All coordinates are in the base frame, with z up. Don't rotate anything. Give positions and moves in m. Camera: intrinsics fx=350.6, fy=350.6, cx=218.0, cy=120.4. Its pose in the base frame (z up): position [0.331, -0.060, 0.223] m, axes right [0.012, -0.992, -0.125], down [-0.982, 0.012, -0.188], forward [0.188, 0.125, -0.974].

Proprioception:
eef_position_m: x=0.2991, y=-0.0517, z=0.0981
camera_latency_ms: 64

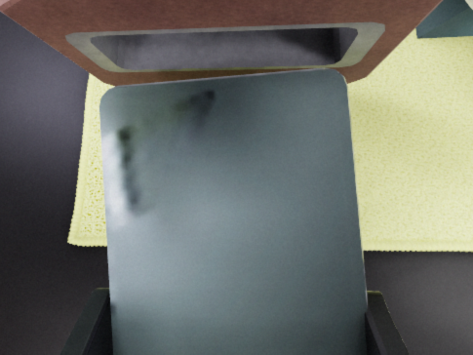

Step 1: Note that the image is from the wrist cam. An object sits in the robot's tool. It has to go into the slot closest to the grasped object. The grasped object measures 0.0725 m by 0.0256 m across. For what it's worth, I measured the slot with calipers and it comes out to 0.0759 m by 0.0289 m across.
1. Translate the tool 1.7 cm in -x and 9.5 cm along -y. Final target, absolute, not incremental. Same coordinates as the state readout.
x=0.2821, y=-0.1467, z=0.0981
